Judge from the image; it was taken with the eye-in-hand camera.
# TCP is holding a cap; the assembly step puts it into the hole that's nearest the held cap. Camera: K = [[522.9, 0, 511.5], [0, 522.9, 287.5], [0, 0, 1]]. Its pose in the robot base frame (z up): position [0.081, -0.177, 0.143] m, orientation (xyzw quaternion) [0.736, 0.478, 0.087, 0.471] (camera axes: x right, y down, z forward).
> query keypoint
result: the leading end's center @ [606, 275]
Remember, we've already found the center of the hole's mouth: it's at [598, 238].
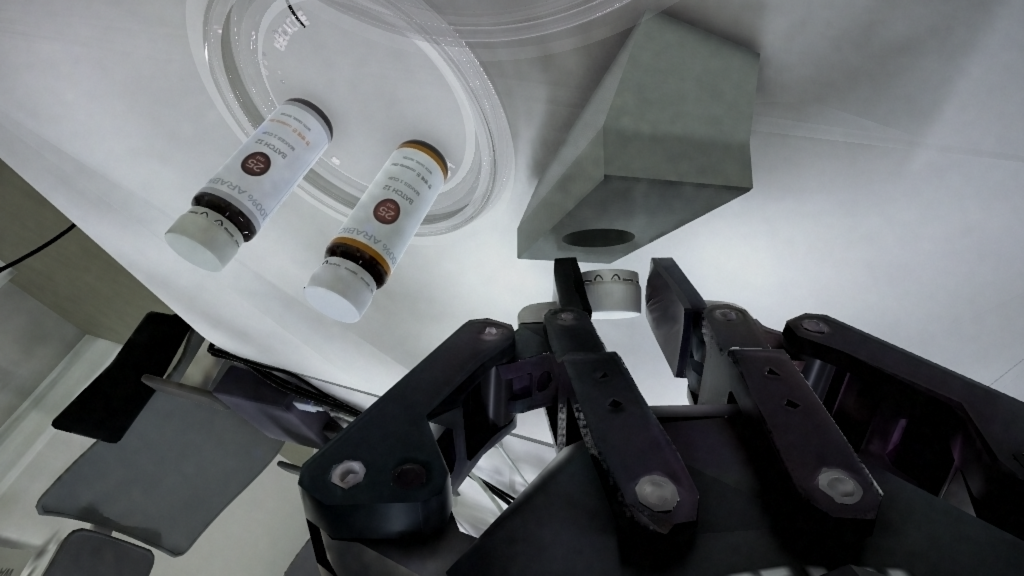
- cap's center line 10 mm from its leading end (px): [607, 305]
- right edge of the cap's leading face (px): [638, 273]
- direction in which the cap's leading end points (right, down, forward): [0.00, -0.99, 0.16]
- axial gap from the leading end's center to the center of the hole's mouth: 10.6 mm
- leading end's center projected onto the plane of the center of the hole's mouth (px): [605, 243]
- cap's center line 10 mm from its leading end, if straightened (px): [607, 305]

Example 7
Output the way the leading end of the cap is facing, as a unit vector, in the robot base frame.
[-0.52, 0.00, -0.85]

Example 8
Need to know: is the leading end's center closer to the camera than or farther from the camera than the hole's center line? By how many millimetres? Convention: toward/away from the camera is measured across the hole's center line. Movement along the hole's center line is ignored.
farther, 7.2 mm

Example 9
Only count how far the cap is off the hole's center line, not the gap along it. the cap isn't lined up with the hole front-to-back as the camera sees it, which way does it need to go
forward, toward the camera

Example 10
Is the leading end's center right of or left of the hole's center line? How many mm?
right, 2.4 mm

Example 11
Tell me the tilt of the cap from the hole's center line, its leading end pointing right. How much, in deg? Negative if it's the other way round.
-0.4

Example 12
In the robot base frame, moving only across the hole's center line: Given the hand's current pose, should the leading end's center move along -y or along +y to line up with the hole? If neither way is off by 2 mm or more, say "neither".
neither
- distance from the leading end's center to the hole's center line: 7.6 mm
